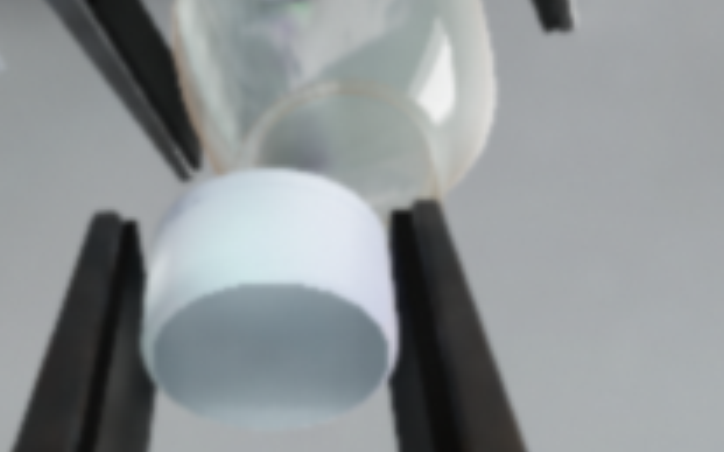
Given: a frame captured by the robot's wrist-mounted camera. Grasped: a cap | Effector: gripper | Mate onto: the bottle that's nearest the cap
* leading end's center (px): [269, 260]
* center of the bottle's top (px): [350, 247]
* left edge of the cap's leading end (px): [151, 266]
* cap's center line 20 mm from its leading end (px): [270, 360]
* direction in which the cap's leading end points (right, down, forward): [-0.02, -0.78, 0.63]
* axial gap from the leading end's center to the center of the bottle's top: 9.4 mm
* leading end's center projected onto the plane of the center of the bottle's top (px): [269, 223]
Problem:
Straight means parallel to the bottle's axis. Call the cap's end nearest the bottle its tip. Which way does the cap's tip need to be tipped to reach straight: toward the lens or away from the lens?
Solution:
Away from the lens, by 7°.
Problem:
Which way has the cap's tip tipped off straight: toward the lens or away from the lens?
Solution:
Toward the lens, by 7°.
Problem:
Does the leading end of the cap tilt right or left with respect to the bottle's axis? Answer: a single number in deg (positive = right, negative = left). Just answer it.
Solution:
0
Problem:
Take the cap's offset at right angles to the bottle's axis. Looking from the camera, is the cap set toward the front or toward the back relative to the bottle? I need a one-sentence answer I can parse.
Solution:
It is set toward the front.
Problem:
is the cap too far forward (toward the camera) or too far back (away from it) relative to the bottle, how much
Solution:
too far forward, 5.9 mm
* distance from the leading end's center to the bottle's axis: 14.5 mm
